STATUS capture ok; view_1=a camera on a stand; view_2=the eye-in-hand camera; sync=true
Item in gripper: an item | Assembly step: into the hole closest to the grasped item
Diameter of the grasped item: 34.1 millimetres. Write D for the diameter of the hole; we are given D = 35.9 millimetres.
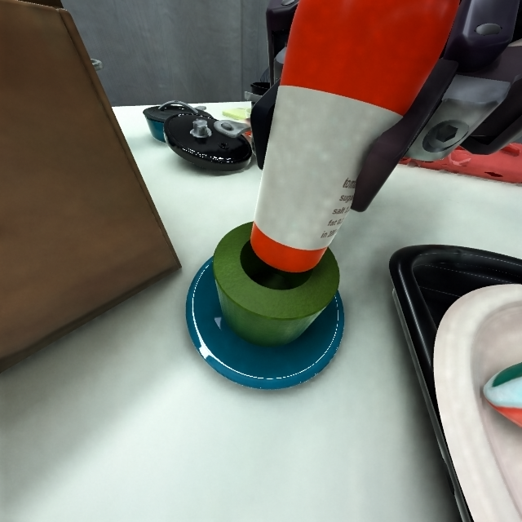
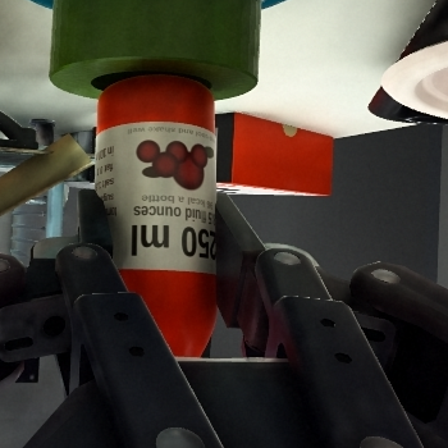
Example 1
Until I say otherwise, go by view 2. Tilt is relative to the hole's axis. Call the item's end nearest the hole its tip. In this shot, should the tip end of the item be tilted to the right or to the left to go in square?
It should be tilted to the right.

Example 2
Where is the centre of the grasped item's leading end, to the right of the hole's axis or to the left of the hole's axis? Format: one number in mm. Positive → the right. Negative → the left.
1.5

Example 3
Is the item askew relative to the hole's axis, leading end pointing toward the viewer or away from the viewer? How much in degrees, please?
away, 10°

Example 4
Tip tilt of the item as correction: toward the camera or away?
As correction, the tip should be tilted 10° toward the camera.
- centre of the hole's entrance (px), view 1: x=277, y=257
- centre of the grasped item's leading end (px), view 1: x=283, y=250
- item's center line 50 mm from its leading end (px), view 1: x=333, y=117
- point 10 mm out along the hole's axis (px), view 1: x=280, y=242
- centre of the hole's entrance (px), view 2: x=150, y=85
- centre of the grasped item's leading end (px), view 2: x=155, y=92
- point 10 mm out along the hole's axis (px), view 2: x=148, y=118
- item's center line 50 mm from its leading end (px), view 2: x=153, y=263
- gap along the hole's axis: 2.9 mm
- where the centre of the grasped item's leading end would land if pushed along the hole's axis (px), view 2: x=155, y=83
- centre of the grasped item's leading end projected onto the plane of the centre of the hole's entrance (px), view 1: x=282, y=254
